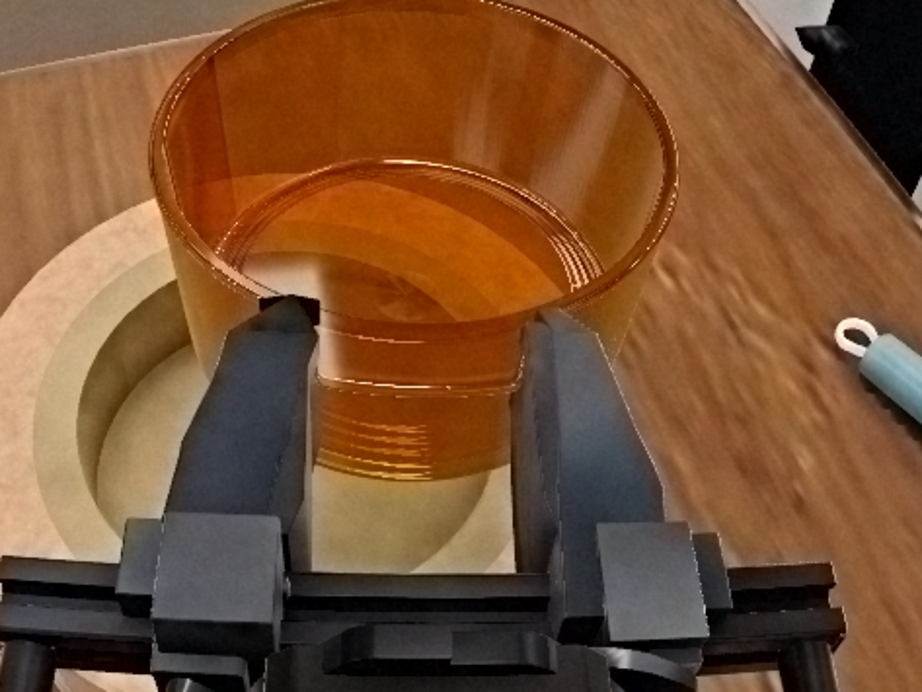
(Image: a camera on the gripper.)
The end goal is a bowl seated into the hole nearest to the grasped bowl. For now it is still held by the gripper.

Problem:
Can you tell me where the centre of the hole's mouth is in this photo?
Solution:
(286, 411)

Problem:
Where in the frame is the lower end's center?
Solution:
(406, 303)

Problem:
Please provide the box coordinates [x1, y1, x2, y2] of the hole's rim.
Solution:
[76, 251, 498, 605]

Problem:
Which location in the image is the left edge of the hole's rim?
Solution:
(78, 405)

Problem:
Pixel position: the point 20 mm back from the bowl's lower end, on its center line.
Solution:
(410, 224)

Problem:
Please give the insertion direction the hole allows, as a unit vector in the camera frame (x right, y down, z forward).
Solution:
[-0.06, 0.69, 0.73]

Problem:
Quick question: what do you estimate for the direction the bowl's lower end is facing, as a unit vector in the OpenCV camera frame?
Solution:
[-0.05, 0.73, 0.68]

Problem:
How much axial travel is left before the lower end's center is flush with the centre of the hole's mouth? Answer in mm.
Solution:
27 mm

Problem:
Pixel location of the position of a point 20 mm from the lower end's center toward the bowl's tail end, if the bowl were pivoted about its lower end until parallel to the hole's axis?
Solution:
(412, 229)

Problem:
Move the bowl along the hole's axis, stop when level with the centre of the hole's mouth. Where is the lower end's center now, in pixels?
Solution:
(399, 387)

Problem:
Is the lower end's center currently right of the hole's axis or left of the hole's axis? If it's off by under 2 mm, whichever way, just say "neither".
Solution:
right

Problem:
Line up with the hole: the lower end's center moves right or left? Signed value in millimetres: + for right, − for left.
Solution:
-22

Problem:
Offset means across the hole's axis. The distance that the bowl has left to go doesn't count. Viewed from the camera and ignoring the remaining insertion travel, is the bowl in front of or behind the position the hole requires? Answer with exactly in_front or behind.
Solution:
behind

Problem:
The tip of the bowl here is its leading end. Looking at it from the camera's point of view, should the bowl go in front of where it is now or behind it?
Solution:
front

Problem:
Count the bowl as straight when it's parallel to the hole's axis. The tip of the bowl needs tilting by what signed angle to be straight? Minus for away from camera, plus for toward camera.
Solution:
-3.6°

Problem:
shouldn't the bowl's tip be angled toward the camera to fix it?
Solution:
no

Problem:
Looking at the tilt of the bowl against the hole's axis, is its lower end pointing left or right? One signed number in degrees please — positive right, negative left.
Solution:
0.6
